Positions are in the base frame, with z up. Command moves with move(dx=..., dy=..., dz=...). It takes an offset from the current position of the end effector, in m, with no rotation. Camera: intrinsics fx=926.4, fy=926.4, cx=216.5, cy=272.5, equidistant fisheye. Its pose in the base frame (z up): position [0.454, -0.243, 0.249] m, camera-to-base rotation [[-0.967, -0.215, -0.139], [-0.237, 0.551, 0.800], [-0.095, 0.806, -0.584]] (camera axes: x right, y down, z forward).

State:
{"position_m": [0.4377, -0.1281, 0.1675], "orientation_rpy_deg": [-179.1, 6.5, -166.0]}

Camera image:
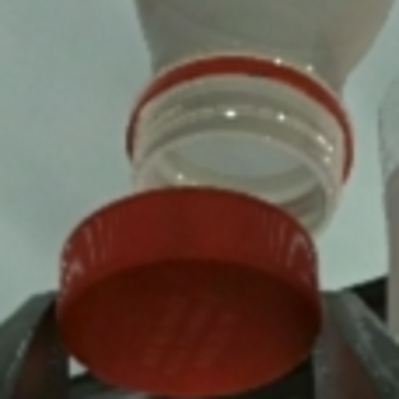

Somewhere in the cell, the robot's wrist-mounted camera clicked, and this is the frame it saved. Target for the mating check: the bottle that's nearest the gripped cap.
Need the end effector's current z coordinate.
0.1675 m
